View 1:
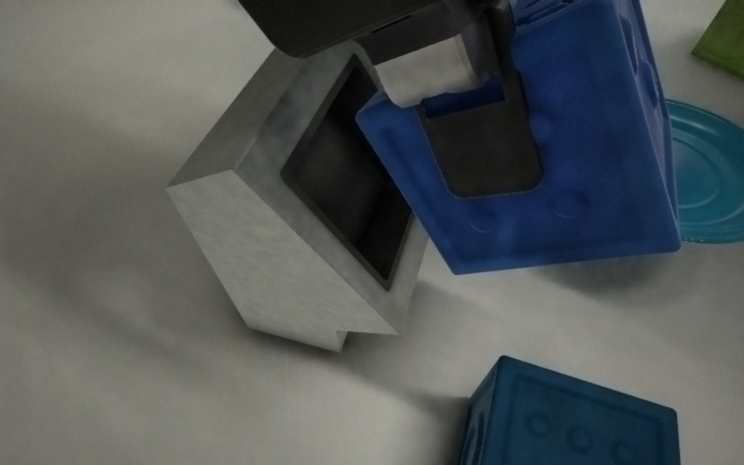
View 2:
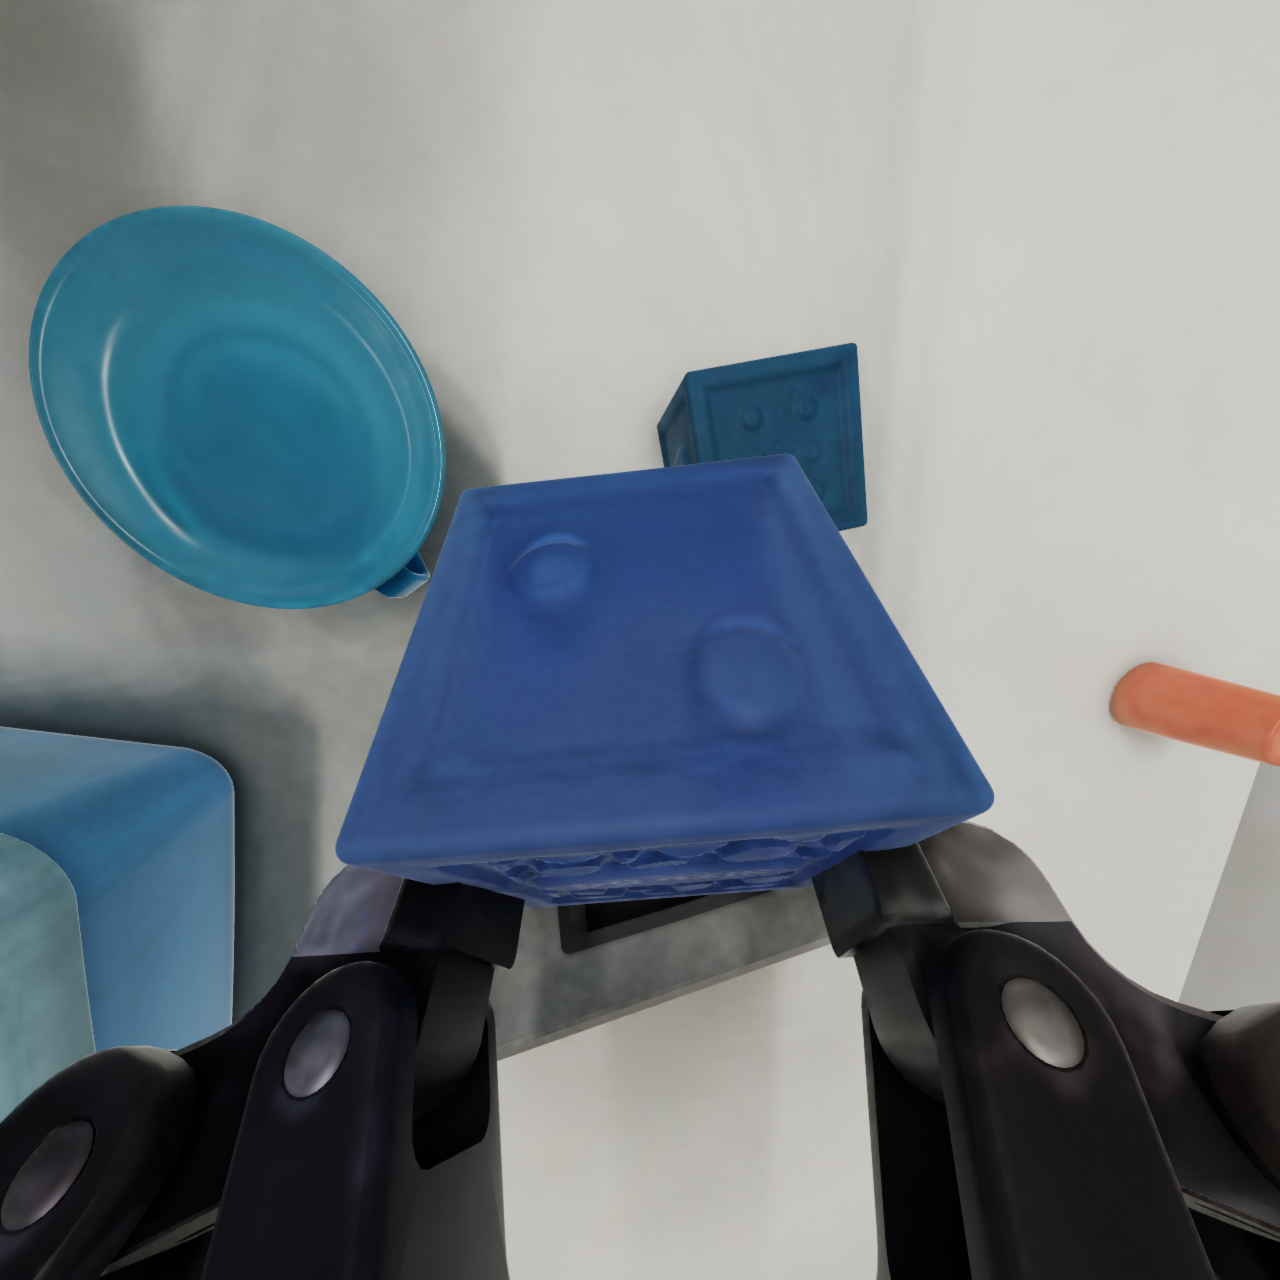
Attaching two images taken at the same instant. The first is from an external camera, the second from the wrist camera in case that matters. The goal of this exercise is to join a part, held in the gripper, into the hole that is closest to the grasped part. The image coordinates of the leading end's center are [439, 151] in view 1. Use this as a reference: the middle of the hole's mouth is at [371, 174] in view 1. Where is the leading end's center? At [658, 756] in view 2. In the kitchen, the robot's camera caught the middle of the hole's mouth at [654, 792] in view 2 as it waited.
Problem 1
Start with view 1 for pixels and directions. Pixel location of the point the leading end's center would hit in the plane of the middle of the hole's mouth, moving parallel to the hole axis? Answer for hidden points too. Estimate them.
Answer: [362, 168]
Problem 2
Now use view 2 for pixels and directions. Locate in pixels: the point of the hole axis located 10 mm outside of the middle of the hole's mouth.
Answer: [651, 776]
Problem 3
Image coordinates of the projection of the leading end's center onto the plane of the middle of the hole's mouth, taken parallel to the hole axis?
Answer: [666, 806]
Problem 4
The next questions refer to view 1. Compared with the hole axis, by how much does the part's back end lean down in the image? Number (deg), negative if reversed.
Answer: -5
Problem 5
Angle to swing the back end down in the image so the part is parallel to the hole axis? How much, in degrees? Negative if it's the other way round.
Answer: +5
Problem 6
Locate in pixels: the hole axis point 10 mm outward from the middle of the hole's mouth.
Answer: [395, 169]
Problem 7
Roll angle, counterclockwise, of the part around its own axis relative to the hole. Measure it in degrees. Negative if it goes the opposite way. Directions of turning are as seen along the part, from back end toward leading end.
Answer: -11
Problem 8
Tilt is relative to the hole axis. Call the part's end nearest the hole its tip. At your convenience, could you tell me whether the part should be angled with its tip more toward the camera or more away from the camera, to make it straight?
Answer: Toward
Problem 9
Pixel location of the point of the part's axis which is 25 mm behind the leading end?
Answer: [521, 125]
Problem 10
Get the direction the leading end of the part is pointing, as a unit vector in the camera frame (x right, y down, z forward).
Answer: [-0.75, 0.15, 0.65]
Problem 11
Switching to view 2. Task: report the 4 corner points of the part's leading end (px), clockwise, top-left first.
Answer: [548, 668], [749, 647], [820, 886], [528, 913]
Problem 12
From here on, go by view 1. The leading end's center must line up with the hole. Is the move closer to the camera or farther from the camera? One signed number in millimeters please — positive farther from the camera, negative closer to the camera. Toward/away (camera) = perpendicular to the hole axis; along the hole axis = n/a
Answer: +4
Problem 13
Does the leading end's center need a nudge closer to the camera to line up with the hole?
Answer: No
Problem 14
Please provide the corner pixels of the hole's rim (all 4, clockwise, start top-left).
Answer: [355, 61], [424, 173], [387, 283], [289, 175]
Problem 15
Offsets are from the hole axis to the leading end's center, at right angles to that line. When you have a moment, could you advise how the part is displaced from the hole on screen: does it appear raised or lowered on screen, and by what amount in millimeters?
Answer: Raised, 3 mm
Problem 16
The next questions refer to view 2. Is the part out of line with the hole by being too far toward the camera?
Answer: Yes
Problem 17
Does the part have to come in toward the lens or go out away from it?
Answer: out
